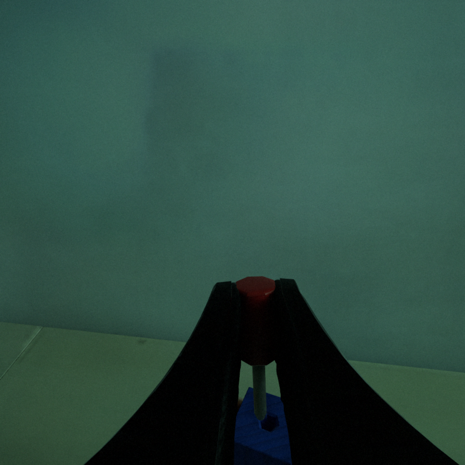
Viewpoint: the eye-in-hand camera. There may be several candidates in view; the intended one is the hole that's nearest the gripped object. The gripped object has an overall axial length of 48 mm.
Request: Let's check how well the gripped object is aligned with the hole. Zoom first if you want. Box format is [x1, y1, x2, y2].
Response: [160, 265, 360, 465]
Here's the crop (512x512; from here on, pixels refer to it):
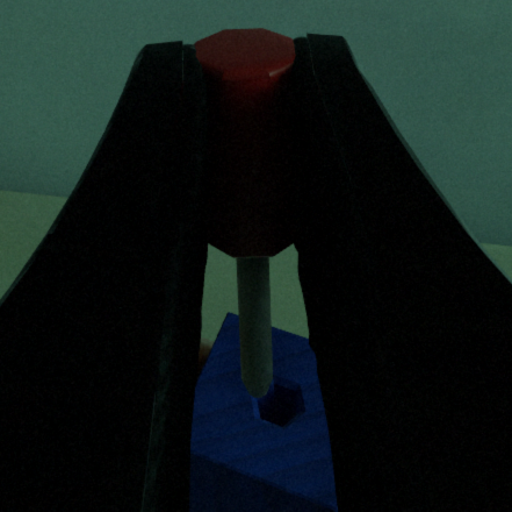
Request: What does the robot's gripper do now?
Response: Swing the gripped object's tail end 17° toward the camera, pivoting on its leading end. Move the gripped object 2.7 mm right and 6.5 mm away from the camera. Then guide it straight in.
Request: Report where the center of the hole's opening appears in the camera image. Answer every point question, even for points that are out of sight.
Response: (278, 401)
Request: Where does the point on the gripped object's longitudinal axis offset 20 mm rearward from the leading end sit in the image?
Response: (252, 258)
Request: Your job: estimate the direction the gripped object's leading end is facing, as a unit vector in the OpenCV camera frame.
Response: [0.05, 0.96, 0.27]
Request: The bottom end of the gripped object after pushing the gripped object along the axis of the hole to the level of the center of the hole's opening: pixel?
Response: (261, 448)
